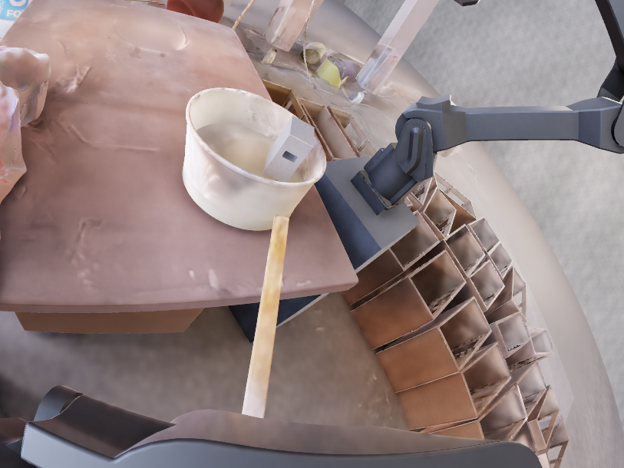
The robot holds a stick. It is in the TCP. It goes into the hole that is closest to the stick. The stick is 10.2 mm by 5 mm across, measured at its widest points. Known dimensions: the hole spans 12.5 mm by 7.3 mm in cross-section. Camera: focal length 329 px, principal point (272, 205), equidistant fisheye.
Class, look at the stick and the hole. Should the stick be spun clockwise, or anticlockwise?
clockwise
